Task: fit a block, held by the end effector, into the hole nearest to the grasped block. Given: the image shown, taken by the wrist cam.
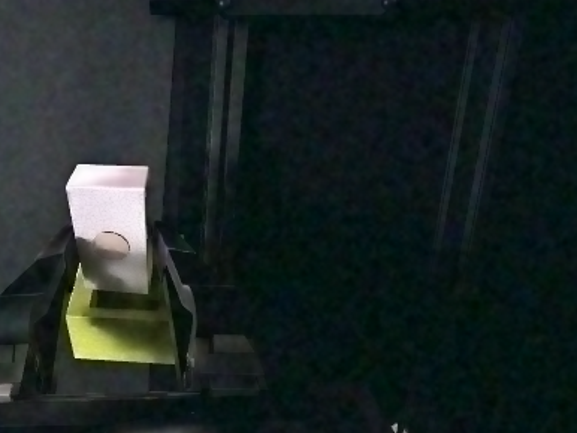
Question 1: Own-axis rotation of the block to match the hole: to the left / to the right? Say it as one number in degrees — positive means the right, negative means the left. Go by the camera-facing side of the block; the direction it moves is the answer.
4.4
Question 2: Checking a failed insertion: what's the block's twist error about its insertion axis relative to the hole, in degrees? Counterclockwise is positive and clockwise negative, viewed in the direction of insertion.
-4.4°
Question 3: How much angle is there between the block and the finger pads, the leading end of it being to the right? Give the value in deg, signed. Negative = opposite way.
1.9
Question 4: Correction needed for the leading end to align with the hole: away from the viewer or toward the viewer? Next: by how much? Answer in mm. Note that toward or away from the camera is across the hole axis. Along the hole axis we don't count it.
10 mm toward
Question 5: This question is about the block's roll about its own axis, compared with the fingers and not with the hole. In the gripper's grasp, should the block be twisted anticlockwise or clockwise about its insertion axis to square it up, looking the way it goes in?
Anticlockwise
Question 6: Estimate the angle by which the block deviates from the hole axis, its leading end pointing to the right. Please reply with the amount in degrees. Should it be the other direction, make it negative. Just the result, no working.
1.1
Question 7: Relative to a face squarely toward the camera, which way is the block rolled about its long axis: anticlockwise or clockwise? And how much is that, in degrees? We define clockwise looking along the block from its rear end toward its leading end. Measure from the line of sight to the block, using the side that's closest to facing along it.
14.6° clockwise
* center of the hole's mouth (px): [125, 293]
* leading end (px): [119, 278]
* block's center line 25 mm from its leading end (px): [116, 246]
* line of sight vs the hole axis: 40.0°
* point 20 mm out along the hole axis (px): [123, 267]
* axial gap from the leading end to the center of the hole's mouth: 1 mm
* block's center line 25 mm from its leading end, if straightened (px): [117, 246]
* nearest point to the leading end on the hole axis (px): [125, 291]
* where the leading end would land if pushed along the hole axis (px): [119, 280]
